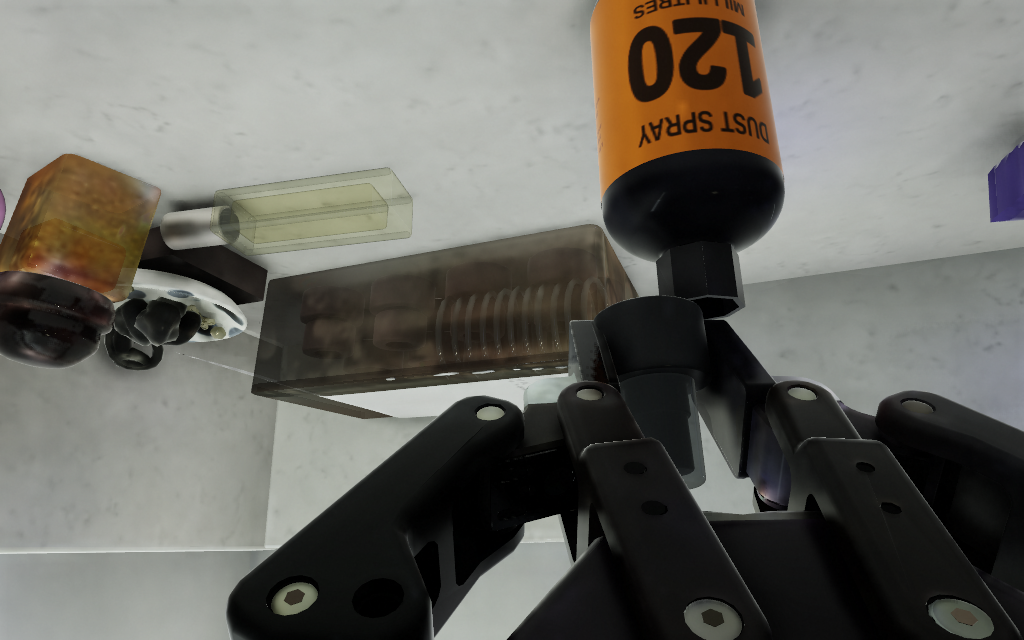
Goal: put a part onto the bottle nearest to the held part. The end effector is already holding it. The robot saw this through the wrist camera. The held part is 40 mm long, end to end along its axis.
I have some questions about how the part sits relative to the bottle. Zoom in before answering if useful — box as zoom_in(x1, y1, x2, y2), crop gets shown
zoom_in(420, 140, 790, 510)
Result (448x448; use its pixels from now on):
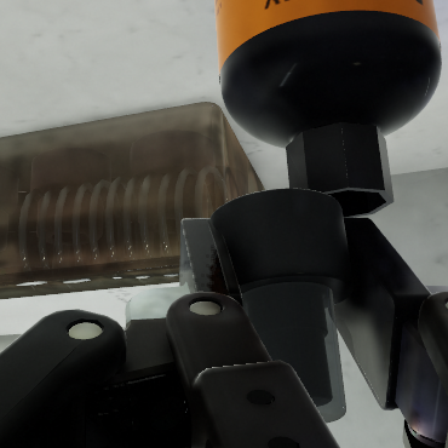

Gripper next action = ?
Swing the part's tail end 2° left and 5° away from the camera, pivoting on its leading end. Move the part 14 mm right and 11 mm away from the camera. Then push it straight on.
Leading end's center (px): (274, 215)
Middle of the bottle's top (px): (341, 204)
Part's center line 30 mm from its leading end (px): (292, 364)
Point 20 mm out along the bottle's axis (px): (352, 298)
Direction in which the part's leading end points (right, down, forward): [-0.03, -0.91, 0.41]
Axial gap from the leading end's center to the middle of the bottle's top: 5 mm
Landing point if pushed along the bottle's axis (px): (272, 194)
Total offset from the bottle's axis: 17 mm
